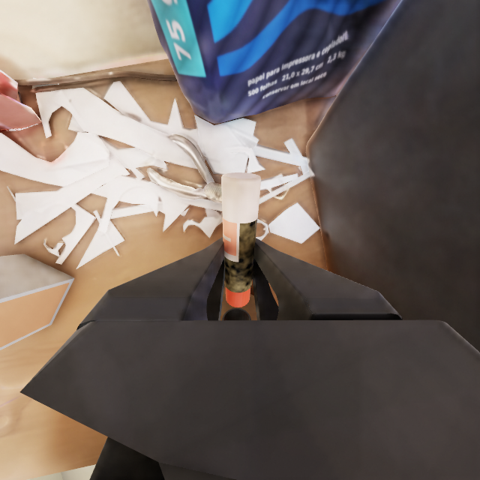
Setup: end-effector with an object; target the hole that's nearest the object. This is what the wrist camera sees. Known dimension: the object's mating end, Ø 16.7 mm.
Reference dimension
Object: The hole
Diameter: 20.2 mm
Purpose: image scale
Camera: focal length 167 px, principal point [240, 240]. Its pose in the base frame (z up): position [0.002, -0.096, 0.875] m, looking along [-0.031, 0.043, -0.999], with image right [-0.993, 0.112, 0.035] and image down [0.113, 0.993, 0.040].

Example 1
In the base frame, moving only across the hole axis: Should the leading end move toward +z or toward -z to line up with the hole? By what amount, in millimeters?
2.0 mm +z
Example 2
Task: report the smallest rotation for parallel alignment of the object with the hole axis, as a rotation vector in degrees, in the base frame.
[0, 0, 0]
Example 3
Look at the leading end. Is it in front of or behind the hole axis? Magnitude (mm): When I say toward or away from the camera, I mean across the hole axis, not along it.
2.3 mm behind
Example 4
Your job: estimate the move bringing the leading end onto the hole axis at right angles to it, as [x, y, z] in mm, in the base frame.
[0.5, 1.0, 2.0]
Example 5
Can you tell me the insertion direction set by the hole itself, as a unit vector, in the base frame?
[0.11, 0.87, -0.48]
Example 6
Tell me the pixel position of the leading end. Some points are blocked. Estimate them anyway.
[237, 298]
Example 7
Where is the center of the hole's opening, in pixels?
[236, 320]
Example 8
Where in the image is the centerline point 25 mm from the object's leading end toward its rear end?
[238, 270]
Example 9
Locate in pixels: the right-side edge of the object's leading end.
[249, 298]
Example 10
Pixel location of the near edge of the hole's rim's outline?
[236, 333]
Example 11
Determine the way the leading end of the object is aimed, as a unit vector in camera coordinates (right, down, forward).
[-0.03, 0.86, 0.51]
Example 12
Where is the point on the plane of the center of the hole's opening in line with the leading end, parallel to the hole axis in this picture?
[237, 317]
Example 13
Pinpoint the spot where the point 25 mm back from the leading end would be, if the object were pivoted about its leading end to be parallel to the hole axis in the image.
[238, 270]
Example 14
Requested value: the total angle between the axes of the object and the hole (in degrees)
0
